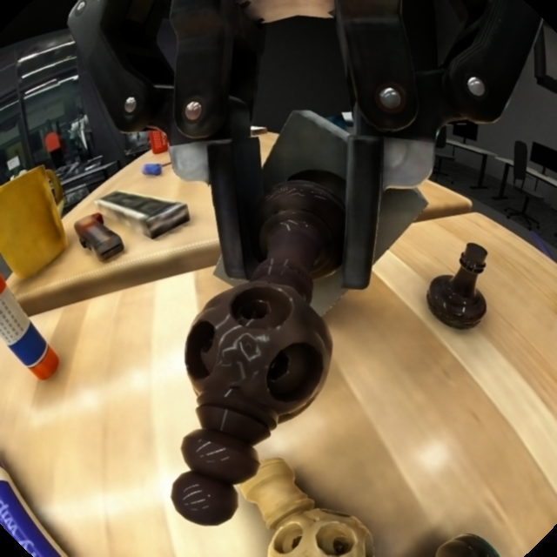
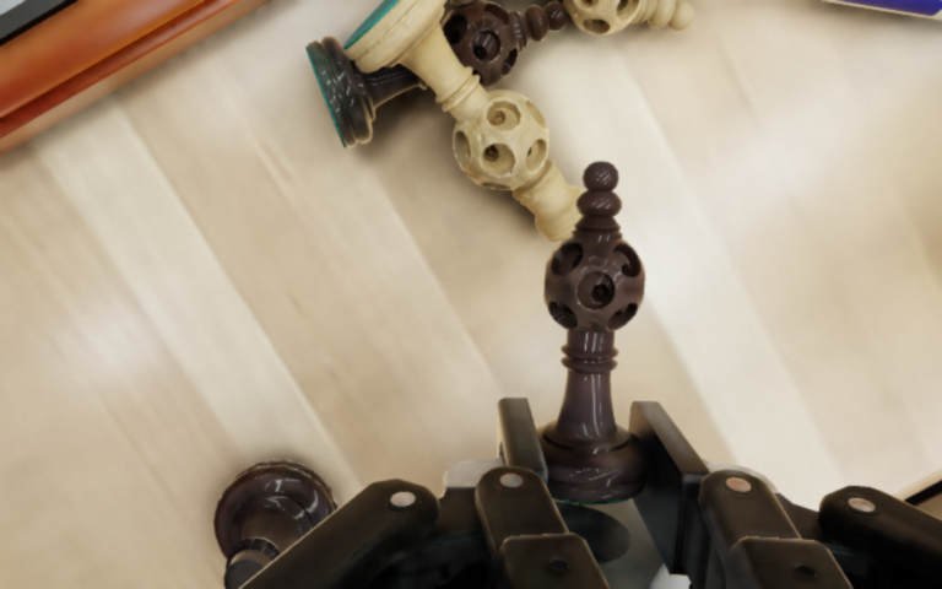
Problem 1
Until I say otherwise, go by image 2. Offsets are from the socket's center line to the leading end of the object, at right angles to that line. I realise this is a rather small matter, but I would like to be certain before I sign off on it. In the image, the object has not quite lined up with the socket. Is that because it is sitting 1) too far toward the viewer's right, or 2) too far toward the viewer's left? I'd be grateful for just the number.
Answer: 1
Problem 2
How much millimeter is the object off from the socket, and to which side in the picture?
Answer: 3 mm to the right
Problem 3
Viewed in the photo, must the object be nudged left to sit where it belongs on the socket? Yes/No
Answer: Yes
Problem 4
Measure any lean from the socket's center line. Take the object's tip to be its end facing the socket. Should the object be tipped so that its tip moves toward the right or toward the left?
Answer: Its tip should move toward the left.
